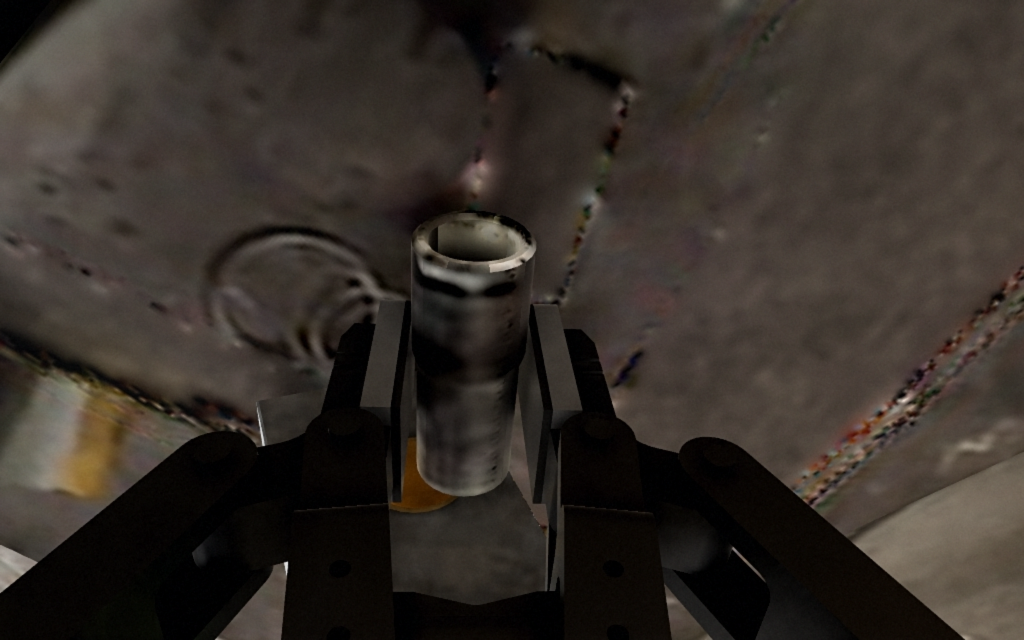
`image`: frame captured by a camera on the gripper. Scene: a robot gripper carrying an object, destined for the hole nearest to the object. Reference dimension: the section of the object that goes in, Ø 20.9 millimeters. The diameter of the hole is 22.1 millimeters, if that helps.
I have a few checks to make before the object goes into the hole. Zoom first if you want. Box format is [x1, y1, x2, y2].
[220, 160, 660, 600]
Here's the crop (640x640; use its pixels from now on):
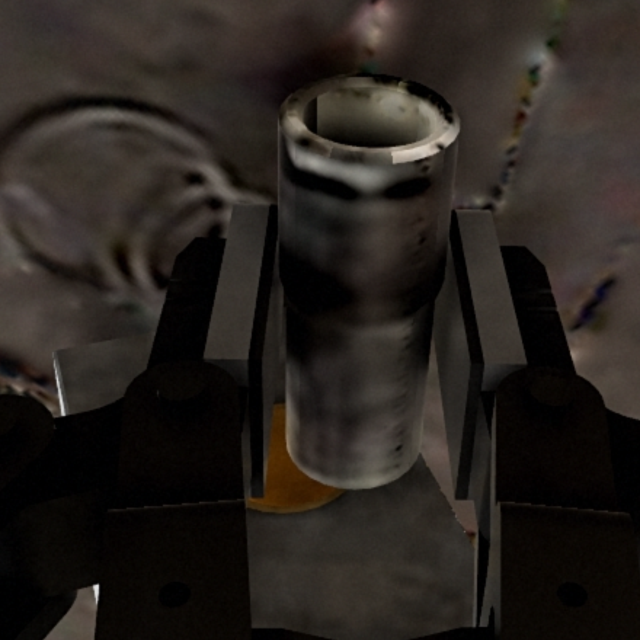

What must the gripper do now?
Move the object 1.07 cm to the left and 0.54 cm away from the viewer. Then slide it straight in.
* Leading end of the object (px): (353, 443)
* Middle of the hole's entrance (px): (285, 455)
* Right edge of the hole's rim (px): (354, 455)
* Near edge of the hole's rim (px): (282, 506)
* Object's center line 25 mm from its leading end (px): (359, 318)
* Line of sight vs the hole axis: 46°
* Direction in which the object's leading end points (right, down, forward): [-0.07, 0.82, 0.56]
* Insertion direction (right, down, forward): [-0.07, 0.84, 0.54]
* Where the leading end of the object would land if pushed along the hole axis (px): (352, 479)
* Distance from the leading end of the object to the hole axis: 1.20 cm
